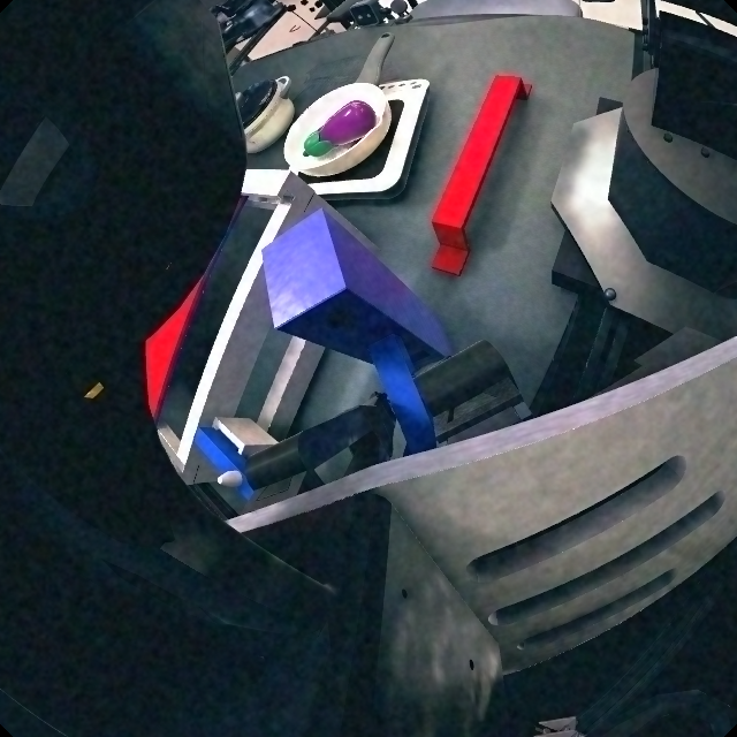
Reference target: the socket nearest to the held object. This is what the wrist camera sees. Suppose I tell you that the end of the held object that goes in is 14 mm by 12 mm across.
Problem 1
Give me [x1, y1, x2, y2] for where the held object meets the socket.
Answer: [300, 280, 490, 470]
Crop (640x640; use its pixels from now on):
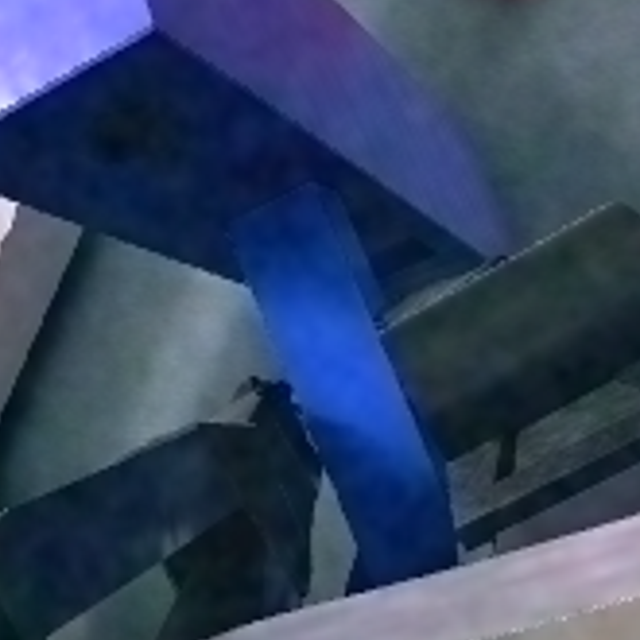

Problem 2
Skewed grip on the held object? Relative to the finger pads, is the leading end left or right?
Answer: right

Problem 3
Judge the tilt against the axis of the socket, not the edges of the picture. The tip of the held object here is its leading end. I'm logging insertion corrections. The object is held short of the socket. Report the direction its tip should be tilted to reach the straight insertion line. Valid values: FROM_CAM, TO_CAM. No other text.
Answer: FROM_CAM

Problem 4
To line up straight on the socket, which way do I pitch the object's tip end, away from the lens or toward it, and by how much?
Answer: Away from the lens, 9°

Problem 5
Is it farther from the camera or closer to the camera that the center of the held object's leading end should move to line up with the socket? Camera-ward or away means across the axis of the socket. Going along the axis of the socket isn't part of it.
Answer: farther

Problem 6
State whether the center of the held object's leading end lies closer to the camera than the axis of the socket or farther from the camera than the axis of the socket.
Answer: closer

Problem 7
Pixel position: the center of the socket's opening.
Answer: [284, 212]

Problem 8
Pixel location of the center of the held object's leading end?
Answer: [281, 206]

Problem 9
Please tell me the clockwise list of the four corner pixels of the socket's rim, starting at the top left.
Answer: [211, 225], [315, 175], [355, 200], [257, 245]

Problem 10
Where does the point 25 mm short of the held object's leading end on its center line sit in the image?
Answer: [351, 371]

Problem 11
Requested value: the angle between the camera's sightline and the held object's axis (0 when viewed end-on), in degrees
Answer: 78

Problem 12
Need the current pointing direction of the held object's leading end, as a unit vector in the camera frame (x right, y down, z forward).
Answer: [-0.38, -0.91, 0.16]

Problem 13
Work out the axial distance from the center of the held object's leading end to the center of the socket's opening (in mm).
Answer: 3.0

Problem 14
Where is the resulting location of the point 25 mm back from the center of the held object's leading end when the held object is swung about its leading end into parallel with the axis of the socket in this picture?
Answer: [335, 373]

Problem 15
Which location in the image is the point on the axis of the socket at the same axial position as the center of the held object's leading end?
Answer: [290, 230]

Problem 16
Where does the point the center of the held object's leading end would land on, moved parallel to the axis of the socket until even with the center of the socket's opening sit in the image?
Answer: [275, 187]

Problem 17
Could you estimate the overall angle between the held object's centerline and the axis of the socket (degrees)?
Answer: 10
